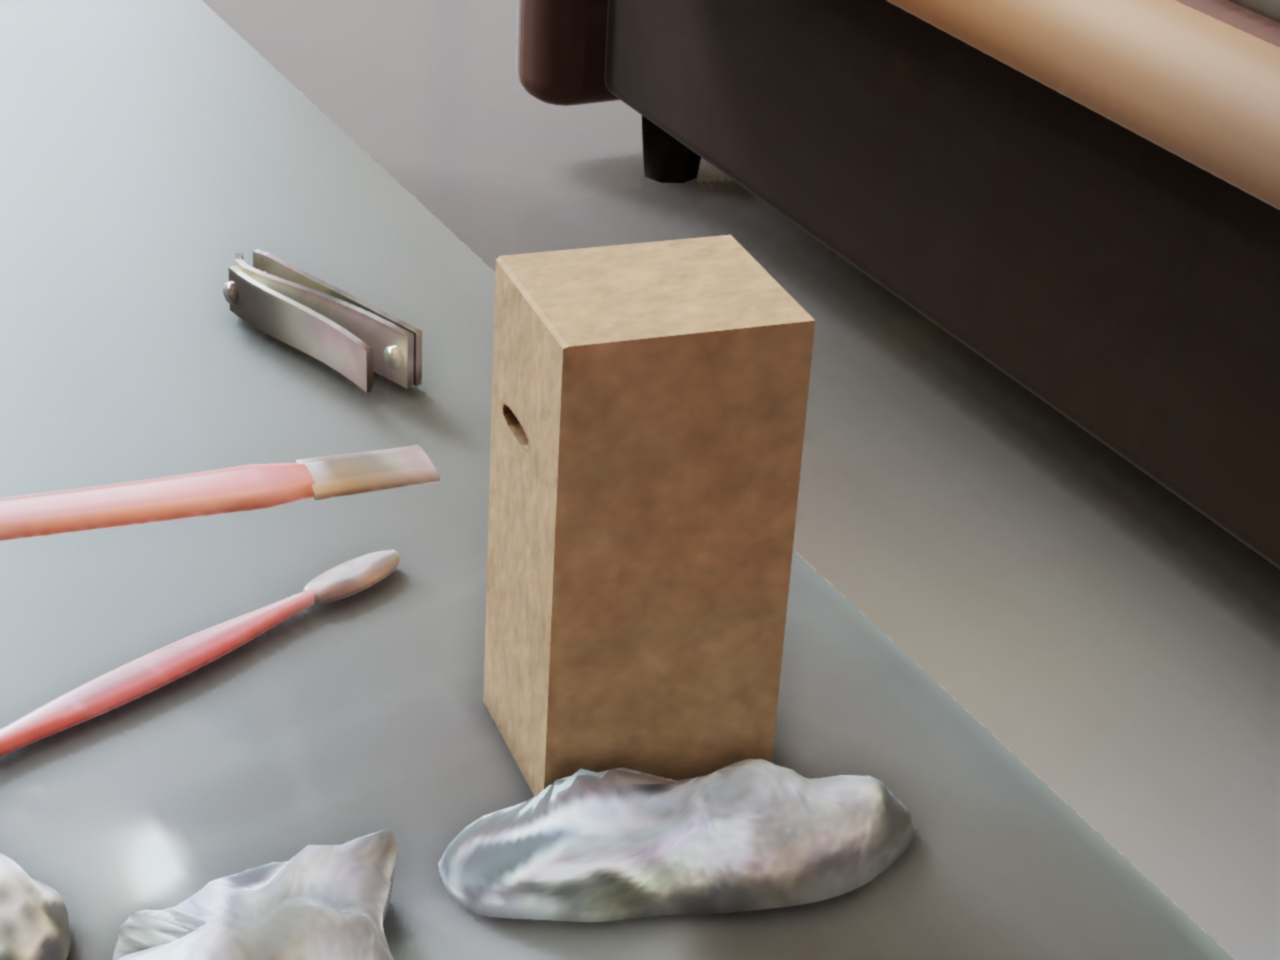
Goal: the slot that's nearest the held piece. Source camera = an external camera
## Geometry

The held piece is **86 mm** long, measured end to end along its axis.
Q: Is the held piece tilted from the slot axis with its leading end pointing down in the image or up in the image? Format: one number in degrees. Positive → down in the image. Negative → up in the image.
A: 0

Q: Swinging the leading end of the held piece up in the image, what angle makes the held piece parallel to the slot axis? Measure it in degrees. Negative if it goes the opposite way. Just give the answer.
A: 0

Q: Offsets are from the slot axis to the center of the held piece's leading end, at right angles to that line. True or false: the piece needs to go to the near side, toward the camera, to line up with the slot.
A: False

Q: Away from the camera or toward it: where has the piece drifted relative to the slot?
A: Toward it

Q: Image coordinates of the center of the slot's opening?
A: (515, 426)

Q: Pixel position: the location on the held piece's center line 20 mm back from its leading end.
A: (258, 485)

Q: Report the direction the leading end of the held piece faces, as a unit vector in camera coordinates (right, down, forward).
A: [0.93, -0.13, 0.34]

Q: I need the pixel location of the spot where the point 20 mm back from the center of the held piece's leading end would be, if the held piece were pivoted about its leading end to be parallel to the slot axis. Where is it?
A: (257, 484)

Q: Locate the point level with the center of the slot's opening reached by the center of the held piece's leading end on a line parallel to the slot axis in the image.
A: (523, 451)

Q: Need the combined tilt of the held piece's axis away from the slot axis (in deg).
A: 1
